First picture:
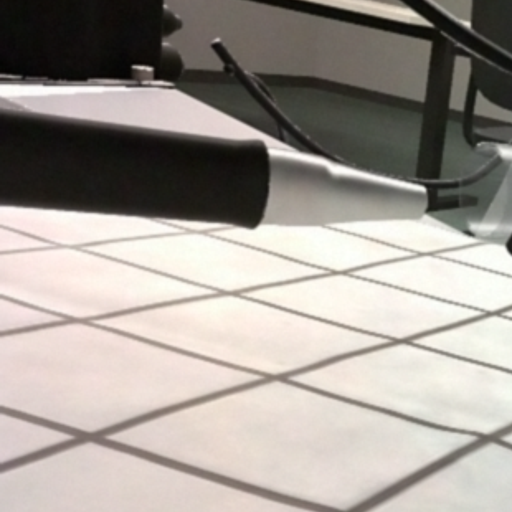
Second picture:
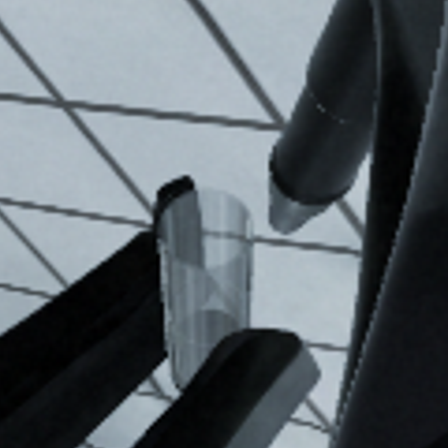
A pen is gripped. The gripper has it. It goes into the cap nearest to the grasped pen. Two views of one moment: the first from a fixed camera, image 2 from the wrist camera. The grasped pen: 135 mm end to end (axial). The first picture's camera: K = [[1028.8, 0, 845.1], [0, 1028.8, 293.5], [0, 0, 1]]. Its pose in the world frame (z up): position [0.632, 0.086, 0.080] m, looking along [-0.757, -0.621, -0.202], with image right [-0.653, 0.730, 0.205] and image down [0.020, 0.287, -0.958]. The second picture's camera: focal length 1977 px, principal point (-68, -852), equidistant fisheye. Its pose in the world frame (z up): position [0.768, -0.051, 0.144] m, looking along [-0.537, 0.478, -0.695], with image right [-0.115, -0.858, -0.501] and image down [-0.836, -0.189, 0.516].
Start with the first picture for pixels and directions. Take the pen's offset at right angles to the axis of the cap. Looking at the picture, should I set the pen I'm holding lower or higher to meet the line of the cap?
higher

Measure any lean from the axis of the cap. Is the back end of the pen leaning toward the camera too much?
No

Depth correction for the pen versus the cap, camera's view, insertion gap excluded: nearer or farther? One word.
nearer

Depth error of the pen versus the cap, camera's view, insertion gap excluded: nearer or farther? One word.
farther

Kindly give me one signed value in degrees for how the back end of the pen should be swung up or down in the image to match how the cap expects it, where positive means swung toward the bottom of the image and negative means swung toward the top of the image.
+3°

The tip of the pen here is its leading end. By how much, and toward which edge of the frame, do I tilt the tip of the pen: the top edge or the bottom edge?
3° toward the top edge
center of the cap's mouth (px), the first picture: (483, 190)
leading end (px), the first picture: (423, 202)
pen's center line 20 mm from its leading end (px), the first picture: (202, 178)
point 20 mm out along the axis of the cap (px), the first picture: (272, 176)
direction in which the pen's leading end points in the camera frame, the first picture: [0.77, 0.05, 0.64]
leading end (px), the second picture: (284, 219)
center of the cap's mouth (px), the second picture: (206, 228)
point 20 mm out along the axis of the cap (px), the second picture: (203, 142)
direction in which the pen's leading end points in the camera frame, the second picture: [-0.03, 0.78, 0.63]
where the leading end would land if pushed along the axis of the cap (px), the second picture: (284, 228)
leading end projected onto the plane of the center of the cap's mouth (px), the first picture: (443, 203)

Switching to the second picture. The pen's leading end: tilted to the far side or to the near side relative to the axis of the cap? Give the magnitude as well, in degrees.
5° to the far side

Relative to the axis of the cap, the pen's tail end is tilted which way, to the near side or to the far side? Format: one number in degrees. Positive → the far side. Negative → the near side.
-5

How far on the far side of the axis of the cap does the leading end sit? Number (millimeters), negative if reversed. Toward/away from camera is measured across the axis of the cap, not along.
-0.2
